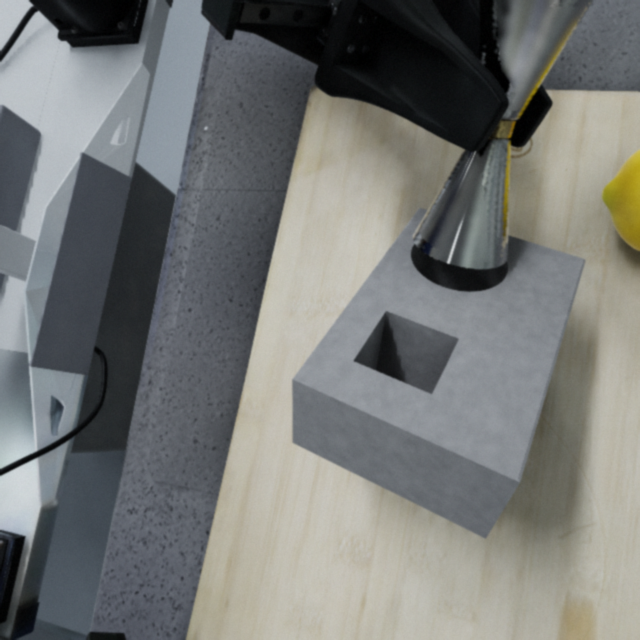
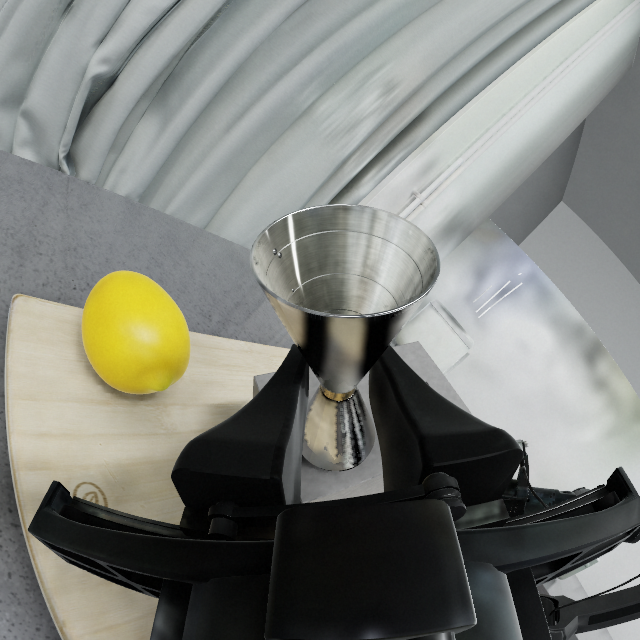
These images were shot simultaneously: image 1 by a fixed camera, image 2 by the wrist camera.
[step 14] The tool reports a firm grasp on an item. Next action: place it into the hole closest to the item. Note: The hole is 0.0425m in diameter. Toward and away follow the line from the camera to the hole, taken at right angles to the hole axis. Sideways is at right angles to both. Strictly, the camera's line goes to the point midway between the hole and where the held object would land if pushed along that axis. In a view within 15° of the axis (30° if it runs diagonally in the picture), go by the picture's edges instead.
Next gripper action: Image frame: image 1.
Swing the item's tail end 12 deg closer to the camera, pivoting on its leading end. Move the item 1.3 mm right and 1.4 mm closer to the camera. Then push it straight in.
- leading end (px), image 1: (459, 246)
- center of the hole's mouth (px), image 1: (459, 259)
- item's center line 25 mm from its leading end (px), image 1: (475, 191)
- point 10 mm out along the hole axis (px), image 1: (464, 241)
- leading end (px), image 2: (335, 433)
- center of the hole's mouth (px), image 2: (333, 435)
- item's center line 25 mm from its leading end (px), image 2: (336, 412)
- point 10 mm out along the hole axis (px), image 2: (338, 426)
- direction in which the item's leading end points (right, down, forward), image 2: [0.02, 0.67, 0.74]
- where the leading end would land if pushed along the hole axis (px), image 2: (333, 438)
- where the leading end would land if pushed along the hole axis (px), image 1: (456, 256)
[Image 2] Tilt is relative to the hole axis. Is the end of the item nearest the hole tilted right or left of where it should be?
right
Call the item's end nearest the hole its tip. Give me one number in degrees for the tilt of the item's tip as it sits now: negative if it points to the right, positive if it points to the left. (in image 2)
-8°
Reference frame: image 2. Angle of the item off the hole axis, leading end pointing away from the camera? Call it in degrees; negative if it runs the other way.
+10
